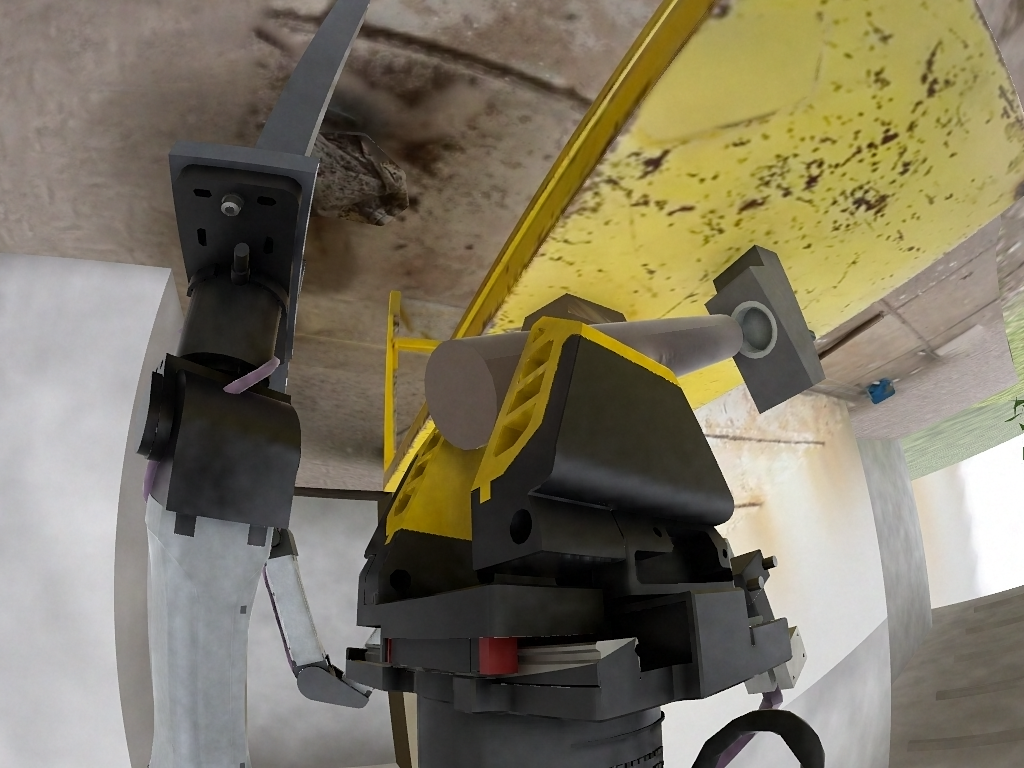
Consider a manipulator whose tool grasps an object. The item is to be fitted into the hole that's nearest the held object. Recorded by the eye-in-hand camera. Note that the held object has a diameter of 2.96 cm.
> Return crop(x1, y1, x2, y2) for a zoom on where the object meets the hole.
crop(580, 210, 810, 440)
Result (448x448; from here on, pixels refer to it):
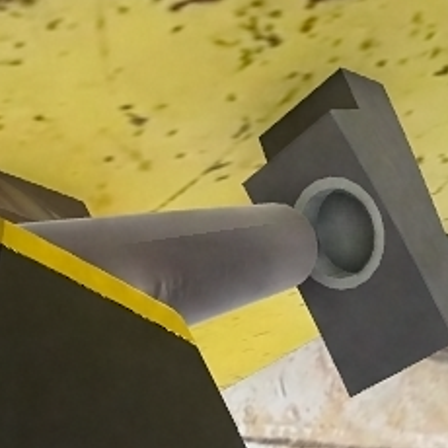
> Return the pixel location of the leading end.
(276, 247)
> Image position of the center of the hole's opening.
(336, 233)
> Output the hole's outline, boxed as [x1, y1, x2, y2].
[299, 188, 374, 278]
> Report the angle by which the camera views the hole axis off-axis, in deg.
30.8°
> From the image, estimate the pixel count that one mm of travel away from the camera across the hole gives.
2.5
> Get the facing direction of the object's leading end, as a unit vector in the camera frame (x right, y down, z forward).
[0.69, -0.15, 0.71]
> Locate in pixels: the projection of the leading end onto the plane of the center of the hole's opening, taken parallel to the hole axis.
(290, 244)
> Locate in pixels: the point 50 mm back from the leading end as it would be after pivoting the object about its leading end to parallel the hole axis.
(186, 268)
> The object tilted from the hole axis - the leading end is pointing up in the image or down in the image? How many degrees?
down, 0.2°
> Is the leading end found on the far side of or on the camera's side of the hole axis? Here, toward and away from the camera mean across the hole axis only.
far side
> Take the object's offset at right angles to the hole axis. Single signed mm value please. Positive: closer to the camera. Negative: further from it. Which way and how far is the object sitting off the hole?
-20
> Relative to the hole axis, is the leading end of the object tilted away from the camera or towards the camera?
away
